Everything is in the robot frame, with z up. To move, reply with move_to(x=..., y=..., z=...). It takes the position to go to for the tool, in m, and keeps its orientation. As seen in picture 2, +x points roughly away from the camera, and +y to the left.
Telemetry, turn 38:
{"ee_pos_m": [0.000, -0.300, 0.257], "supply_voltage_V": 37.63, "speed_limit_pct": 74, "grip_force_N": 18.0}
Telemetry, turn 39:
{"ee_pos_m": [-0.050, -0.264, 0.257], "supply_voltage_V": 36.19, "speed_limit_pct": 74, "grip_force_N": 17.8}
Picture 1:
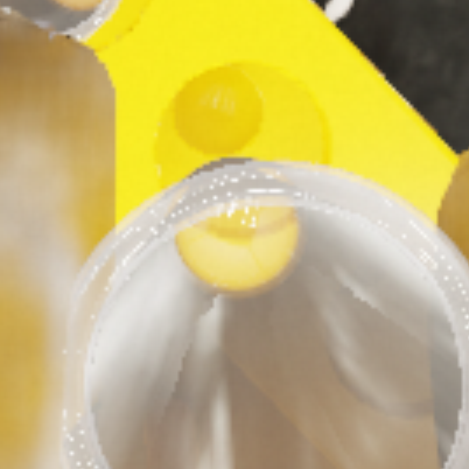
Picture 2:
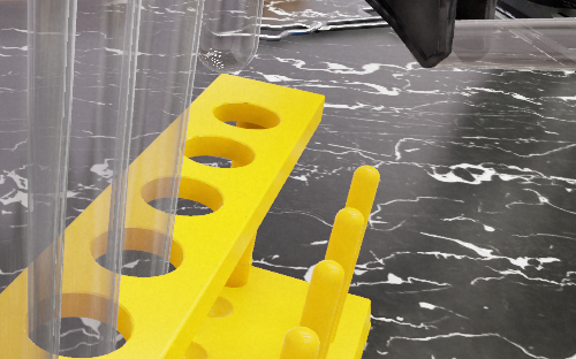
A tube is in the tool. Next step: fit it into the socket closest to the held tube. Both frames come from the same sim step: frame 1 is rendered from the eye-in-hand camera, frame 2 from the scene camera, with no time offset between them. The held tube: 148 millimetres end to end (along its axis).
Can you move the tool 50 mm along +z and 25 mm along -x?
move_to(x=-0.075, y=-0.264, z=0.307)
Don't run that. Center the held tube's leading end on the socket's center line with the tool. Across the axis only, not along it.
move_to(x=-0.050, y=-0.258, z=0.257)
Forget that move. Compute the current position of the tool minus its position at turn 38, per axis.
[-0.050, 0.036, 0.000]
